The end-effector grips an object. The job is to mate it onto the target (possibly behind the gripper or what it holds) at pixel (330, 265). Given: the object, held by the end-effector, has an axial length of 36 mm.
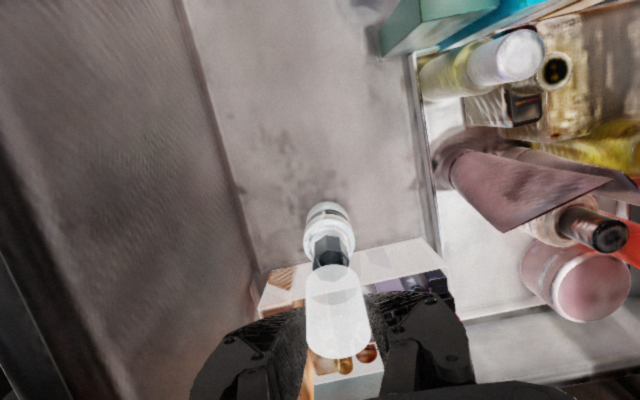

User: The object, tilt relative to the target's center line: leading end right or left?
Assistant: Left
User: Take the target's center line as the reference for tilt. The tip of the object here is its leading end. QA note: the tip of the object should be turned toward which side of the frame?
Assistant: Right
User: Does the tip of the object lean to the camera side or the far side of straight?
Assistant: It leans to the camera side, by 14.5°.
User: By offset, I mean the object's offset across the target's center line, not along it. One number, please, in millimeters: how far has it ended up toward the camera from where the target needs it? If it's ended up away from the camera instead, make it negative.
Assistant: +5 mm
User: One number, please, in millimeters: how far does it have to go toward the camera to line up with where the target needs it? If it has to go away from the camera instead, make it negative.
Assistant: -5 mm
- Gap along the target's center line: 35 mm
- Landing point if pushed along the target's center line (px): (330, 259)
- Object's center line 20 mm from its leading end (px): (335, 313)
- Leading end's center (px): (332, 285)
